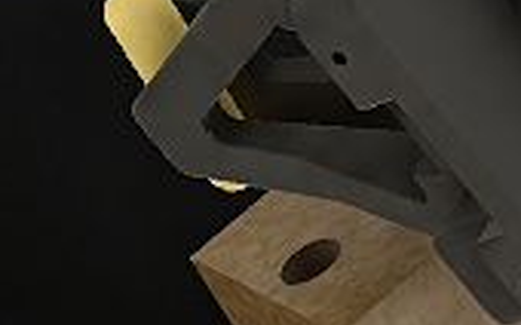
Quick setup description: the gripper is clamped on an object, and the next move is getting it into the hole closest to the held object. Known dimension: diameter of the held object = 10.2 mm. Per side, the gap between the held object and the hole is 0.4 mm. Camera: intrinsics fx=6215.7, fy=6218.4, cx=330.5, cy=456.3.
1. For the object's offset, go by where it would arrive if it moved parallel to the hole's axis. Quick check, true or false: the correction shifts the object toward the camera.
True
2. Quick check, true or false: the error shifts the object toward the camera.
False
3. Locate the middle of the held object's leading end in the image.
[245, 179]
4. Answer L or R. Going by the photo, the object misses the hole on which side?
L
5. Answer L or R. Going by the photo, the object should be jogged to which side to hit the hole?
R
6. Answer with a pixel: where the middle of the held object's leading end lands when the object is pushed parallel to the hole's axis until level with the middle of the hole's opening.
[290, 248]
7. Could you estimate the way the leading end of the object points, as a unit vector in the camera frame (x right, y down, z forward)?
[0.48, 0.73, 0.49]
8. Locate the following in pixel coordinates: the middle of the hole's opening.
[310, 261]
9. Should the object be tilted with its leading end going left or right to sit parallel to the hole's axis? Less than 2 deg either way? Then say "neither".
neither
